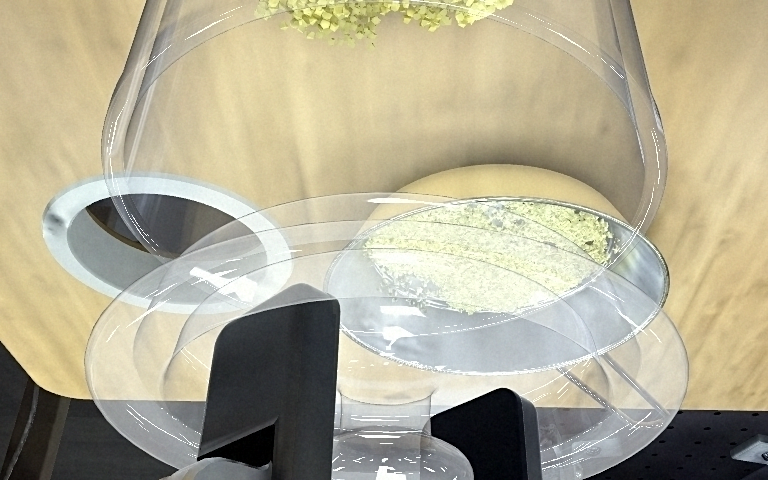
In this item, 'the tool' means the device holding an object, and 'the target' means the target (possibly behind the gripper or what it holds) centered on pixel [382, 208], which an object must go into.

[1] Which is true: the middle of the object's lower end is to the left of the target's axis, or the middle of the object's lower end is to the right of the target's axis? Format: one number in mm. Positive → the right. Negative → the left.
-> 1.4
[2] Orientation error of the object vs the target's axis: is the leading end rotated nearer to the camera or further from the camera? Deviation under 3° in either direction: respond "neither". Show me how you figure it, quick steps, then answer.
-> If it were straight, the object would be seen about 61° from end-on
It's seen about 60° from end-on
Its tail end leans 61 - 60 = 1° nearer to the camera, so its leading end points further from the camera
Answer: neither
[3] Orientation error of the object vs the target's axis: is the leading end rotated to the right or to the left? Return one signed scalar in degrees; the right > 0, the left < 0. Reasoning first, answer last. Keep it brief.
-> Leading end at (386, 327)
20 mm back along its center line: (385, 442)
If it were straight, that would be at (382, 443)
The difference has a component of 2.2 px to the right
At about 6.55 px/mm, that's 2.2 / 6.55 = 0.3 mm
Its tail end leans asin(0.3 / 20) = 1° that way, so its leading end points to the left
Answer: -1
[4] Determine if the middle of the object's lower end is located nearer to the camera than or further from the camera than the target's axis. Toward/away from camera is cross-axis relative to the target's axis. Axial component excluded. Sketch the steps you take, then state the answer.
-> Leading end at (386, 327), target at (382, 208)
Gap along the axis ≈ 11.5 mm
Pushed straight in, it lands at (388, 269)
Its miss has a component of 60.1 px further from the camera
Scale that way ≈ 3.44 px/mm
Offset = 60.1 / 3.44 = 17.5 mm
Answer: Further
